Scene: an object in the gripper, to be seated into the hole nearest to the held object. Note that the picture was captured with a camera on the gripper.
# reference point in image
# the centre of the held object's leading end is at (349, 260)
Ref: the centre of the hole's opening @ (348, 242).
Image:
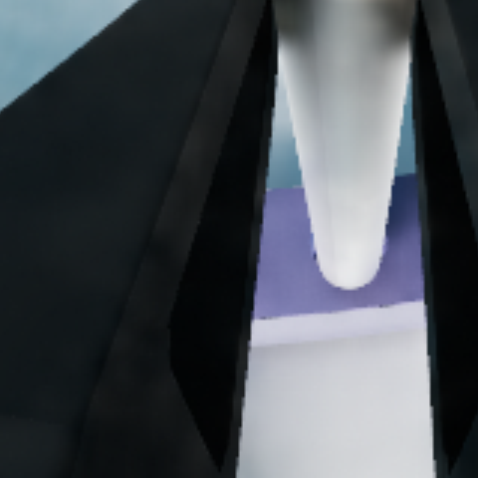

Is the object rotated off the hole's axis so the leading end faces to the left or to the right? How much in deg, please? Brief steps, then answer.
Leading end at (349, 260)
50 mm back along its center line: (348, 223)
If it were straight, that would be at (347, 209)
The difference has a component of 0.6 px to the right
At about 4.68 px/mm, that's 0.6 / 4.68 = 0.1 mm
Its rear end leans asin(0.1 / 50) = 0° that way
Final answer: 0 degrees
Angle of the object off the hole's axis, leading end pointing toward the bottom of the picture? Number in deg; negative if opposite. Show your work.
Leading end at (349, 260)
50 mm back along its center line: (348, 223)
If it were straight, that would be at (347, 209)
The difference has a component of 14.7 px toward the bottom of the picture
At about 4.26 px/mm, that's 14.7 / 4.26 = 3.5 mm
Its rear end leans asin(3.5 / 50) = 4° that way, so its leading end points toward the top of the picture
Final answer: -4
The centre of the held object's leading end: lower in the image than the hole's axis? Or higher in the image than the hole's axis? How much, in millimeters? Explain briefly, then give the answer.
Leading end at (349, 260), hole at (348, 242)
Gap along the axis ≈ 0.8 mm
Pushed straight in, it lands at (349, 261)
Its miss has a component of 19.1 px toward the bottom of the picture
Scale that way ≈ 3.52 px/mm
Offset = 19.1 / 3.52 = 5.4 mm
Final answer: lower, 5.4 mm
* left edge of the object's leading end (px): (318, 260)
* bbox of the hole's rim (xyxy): [310, 207, 386, 277]
